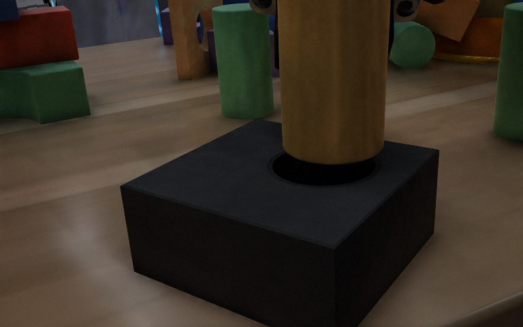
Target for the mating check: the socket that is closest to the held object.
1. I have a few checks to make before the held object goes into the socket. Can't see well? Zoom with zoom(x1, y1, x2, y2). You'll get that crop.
zoom(190, 0, 440, 250)
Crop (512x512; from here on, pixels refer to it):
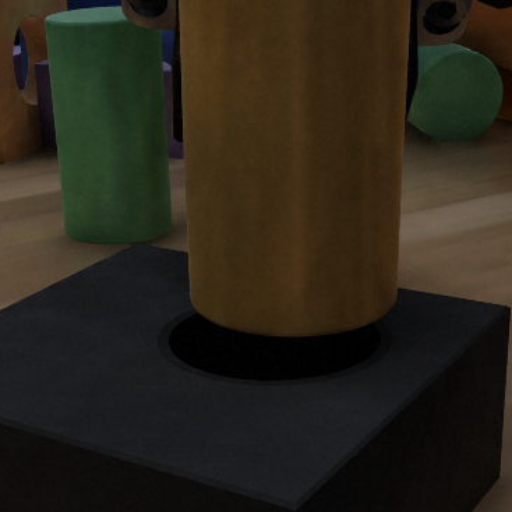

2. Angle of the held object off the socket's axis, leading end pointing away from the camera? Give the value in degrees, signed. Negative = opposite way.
1

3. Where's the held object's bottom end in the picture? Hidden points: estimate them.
(292, 298)

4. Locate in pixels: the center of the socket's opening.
(273, 336)

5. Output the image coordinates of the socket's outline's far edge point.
(273, 298)

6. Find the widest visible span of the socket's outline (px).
211 px

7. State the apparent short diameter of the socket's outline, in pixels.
81 px

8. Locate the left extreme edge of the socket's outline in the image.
(168, 338)

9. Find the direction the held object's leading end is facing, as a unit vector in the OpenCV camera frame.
[0.05, 0.92, 0.40]

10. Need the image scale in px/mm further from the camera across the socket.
2.1

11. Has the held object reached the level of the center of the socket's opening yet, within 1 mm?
No

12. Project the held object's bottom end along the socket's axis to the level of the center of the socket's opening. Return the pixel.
(292, 331)
